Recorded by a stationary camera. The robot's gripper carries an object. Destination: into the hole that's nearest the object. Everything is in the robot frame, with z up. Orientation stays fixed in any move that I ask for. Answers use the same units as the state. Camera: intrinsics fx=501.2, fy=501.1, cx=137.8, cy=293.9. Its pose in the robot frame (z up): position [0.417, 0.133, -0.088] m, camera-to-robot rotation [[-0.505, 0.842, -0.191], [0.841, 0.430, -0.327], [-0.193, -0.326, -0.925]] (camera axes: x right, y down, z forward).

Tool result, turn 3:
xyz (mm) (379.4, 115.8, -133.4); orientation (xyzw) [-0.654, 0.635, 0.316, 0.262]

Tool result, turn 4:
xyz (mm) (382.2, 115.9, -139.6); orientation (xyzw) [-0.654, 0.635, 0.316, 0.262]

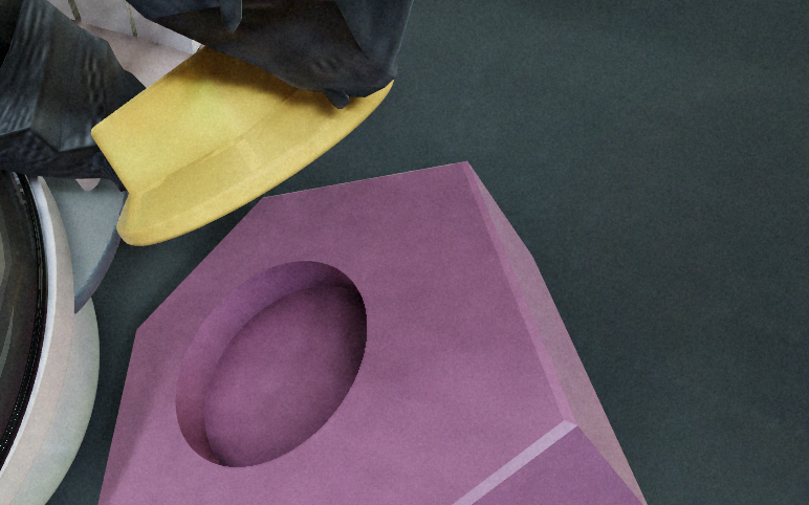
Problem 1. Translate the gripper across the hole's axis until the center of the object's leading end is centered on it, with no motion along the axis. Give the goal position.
(396.5, 106.3, -148.9)

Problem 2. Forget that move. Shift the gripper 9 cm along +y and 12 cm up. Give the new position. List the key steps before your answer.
Now at (382.2, 115.9, -139.6)
Move by (0.0, 90.0, 120.0)
x: 382.2 + 0.0 = 382.2
y: 115.9 + 90.0 = 205.9
z: -139.6 + 120.0 = -19.6
=> (382.2, 205.9, -19.6)
